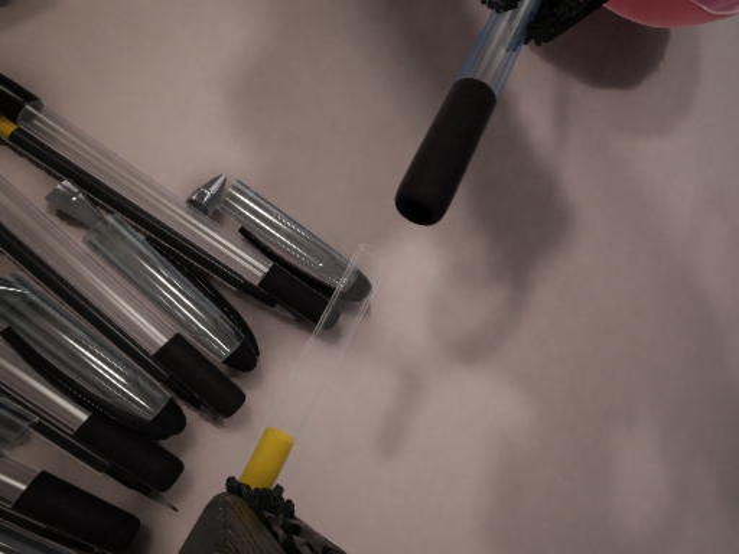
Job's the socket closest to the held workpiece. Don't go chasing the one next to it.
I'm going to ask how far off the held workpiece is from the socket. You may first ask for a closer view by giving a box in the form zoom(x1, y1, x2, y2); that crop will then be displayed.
zoom(190, 70, 530, 410)
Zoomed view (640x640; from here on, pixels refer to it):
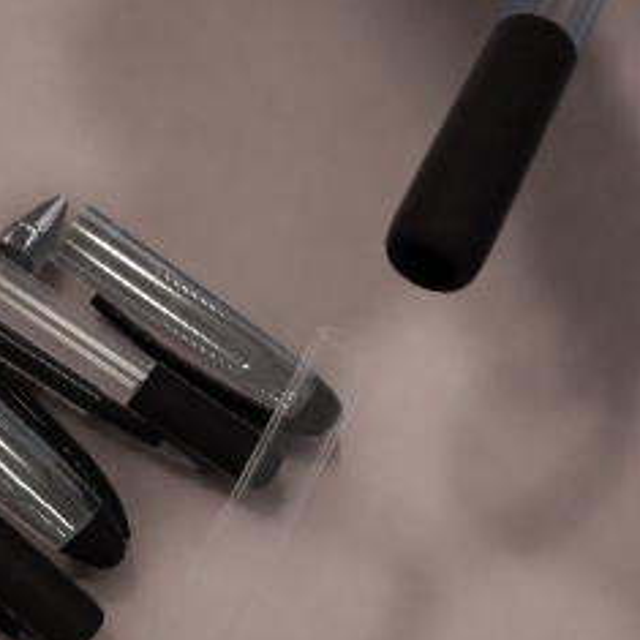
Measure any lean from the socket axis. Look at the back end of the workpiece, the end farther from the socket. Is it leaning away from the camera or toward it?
Away
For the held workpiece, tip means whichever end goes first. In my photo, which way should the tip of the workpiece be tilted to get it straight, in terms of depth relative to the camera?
Away from the camera
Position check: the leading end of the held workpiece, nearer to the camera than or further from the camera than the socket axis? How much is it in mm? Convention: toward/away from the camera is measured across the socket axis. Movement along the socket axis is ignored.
nearer, 1.7 mm
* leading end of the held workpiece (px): (348, 343)
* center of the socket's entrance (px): (426, 265)
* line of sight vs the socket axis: 61 degrees
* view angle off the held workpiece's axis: 77 degrees
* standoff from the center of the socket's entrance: 10.9 mm
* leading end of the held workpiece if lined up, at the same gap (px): (376, 365)
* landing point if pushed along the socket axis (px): (400, 241)
